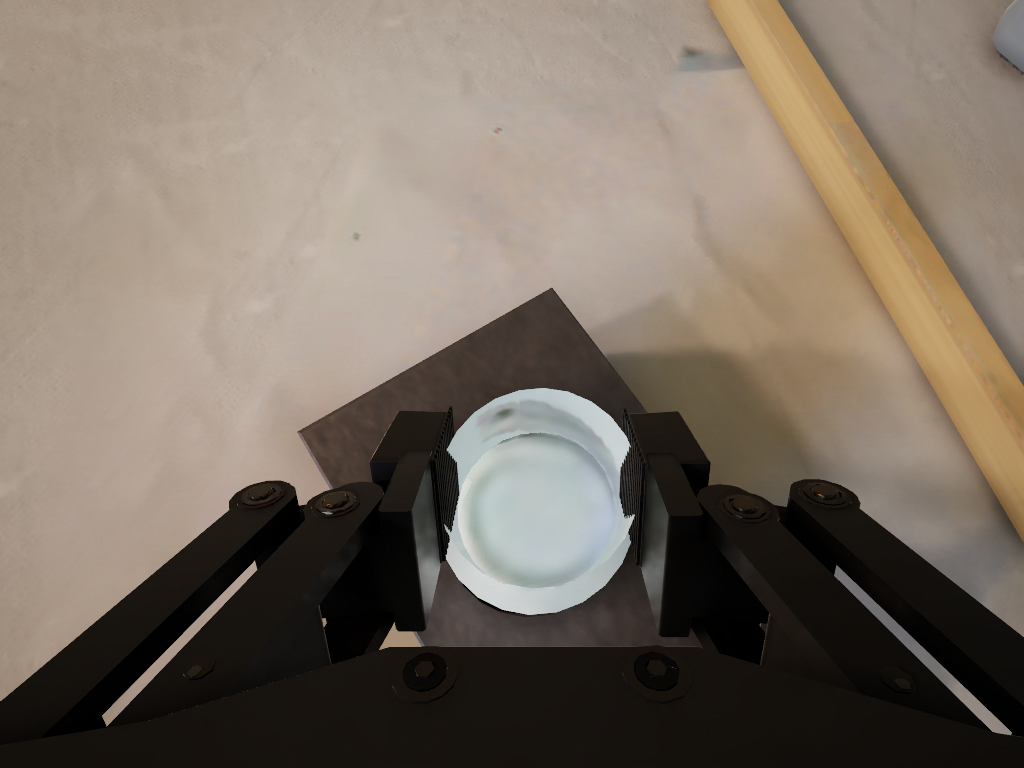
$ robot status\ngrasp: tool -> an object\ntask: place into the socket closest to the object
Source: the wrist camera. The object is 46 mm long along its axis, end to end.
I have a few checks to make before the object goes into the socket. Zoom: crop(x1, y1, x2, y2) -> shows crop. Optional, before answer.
crop(340, 380, 710, 750)
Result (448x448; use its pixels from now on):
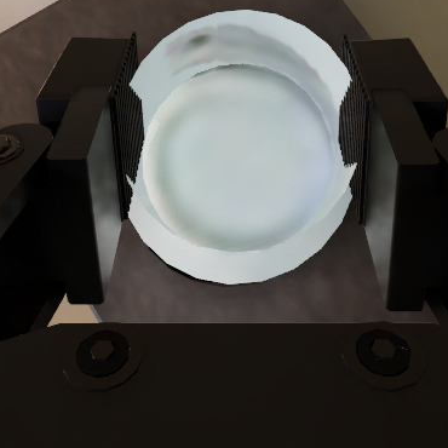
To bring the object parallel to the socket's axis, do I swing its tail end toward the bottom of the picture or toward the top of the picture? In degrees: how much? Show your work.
Leading end at [235, 171]
30 mm back along its center line: [235, 147]
If it were straight, that would be at [263, 146]
The difference has a component of 0.6 px toward the bottom of the picture
At about 7.07 px/mm, that's 0.6 / 7.07 = 0.1 mm
Its tail end leans asin(0.1 / 30) = 0° that way
=> 0°
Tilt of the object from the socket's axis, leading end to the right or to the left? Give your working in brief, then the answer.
Leading end at [235, 171]
30 mm back along its center line: [235, 147]
If it were straight, that would be at [263, 146]
The difference has a component of 27.7 px to the left
At about 6.93 px/mm, that's 27.7 / 6.93 = 4.0 mm
Its tail end leans asin(4.0 / 30) = 8° that way, so its leading end points to the right
=> Right
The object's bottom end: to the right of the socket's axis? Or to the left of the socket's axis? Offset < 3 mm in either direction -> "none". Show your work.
Leading end at [235, 171], socket at [232, 173]
Gap along the axis ≈ 2.4 mm
Pushed straight in, it lands at [233, 173]
Its miss has a component of 1.7 px to the right
Scale that way ≈ 5.32 px/mm
Offset = 1.7 / 5.32 = 0.3 mm
=> none
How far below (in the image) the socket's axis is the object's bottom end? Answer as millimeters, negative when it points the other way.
-0.1
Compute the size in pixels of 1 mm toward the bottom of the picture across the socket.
5.5
